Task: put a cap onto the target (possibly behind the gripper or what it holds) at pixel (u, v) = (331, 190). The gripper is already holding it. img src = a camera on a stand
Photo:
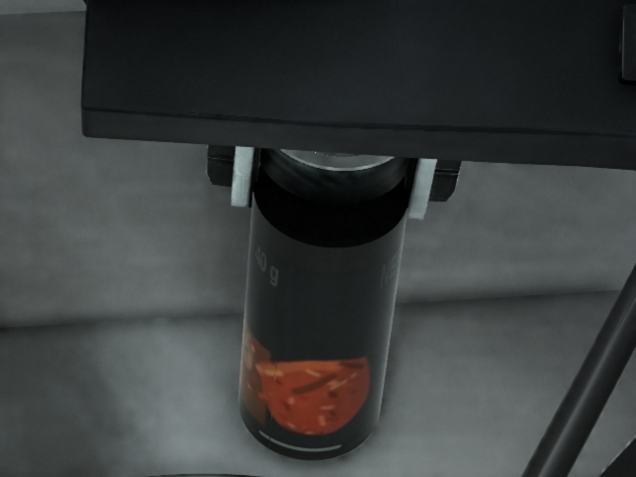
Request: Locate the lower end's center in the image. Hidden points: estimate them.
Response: (333, 148)
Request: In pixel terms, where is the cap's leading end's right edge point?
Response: (411, 157)
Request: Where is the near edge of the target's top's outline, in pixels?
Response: (325, 247)
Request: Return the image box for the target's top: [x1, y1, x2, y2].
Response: [252, 134, 409, 248]
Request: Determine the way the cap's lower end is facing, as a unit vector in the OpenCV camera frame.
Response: [-0.08, 0.68, 0.73]
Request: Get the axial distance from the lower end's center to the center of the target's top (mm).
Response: 3.5 mm
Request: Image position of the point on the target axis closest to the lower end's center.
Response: (332, 180)
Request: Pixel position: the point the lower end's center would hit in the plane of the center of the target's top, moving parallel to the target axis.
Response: (332, 158)
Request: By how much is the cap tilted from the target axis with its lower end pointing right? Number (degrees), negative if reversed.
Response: -1
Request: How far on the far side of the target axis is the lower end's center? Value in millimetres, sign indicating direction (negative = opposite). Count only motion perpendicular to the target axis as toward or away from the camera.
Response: 11.6
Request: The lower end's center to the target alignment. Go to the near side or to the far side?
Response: Near side
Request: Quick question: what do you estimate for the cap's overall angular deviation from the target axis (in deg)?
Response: 1°
